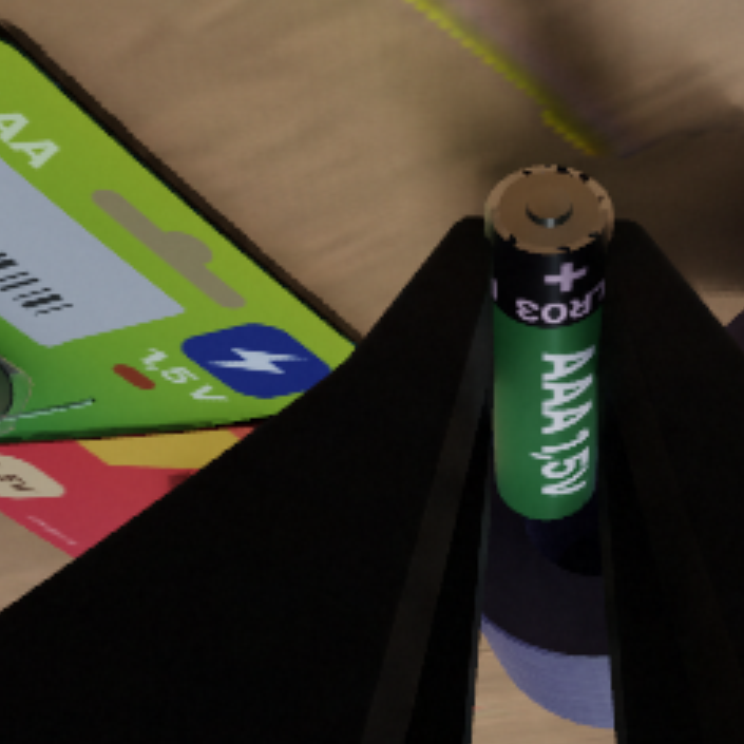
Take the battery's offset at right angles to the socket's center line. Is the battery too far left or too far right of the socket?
left
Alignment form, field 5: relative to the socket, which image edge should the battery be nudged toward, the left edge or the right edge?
Right edge
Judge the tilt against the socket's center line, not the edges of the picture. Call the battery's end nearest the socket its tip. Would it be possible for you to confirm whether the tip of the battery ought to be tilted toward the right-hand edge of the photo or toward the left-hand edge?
It ought to be tilted toward the right-hand edge.
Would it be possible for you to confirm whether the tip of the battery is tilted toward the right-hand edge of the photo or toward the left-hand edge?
It is tilted toward the left-hand edge.
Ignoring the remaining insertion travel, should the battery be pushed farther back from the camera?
No.
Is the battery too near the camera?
No
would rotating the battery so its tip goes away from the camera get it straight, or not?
yes
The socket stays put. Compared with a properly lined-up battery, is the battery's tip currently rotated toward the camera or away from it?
The tip is rotated 4.9° toward the camera.
